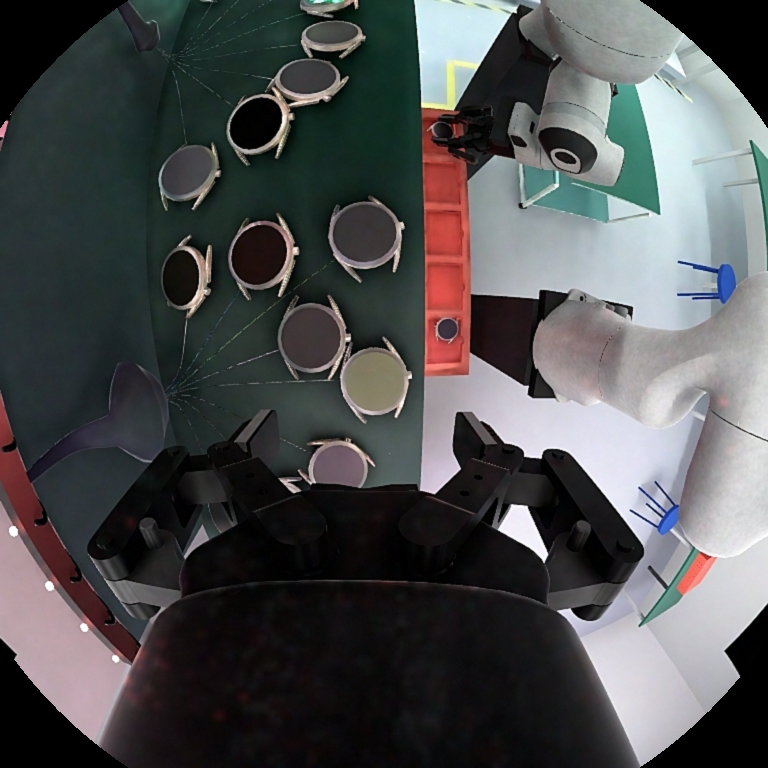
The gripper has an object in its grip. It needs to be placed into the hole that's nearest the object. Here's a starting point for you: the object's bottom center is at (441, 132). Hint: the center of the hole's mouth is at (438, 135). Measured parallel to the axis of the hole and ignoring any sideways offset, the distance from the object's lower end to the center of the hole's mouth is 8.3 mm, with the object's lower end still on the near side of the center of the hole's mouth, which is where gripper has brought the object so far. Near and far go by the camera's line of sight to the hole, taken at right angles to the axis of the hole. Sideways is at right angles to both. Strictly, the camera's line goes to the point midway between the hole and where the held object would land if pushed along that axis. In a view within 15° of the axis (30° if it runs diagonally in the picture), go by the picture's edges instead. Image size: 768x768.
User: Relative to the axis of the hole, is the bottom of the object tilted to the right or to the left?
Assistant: left
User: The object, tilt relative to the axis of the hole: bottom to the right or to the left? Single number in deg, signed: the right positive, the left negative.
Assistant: -11
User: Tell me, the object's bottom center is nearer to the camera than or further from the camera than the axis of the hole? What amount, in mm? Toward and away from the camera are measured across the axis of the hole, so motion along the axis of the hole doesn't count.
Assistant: Unclear from this view: probably between 5 mm nearer and 7 mm further. A closer look or another angle would help.
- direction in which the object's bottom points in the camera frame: [-0.26, -0.30, 0.92]
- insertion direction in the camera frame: [-0.07, -0.28, 0.96]
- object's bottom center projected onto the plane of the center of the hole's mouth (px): (440, 134)
